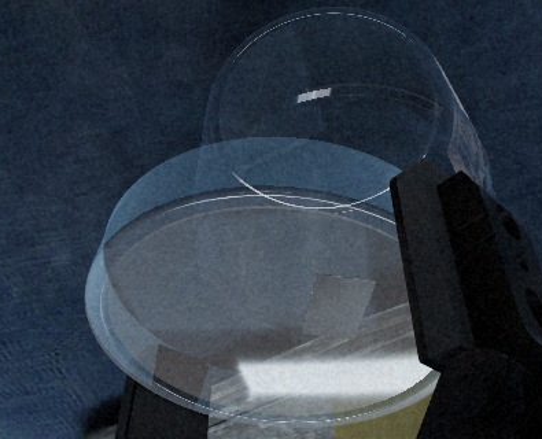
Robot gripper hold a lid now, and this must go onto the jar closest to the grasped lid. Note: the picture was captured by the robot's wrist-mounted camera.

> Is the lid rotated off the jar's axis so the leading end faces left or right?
right
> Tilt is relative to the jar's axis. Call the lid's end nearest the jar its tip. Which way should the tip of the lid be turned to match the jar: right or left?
Left
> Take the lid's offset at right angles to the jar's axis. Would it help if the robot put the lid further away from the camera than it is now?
Yes
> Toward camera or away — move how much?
6.2 mm away from the camera.
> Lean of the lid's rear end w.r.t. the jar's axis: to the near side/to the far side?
far side
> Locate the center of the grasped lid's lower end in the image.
[284, 284]
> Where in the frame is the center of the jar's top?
[348, 252]
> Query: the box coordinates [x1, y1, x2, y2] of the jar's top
[203, 128, 495, 340]
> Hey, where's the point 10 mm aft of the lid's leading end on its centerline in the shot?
[281, 319]
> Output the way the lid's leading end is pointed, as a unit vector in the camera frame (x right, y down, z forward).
[0.05, -0.68, 0.73]
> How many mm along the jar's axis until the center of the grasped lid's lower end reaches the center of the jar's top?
14.7 mm
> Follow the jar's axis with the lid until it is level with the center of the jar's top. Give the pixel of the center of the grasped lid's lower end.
[282, 241]
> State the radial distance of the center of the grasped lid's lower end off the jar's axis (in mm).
17.8
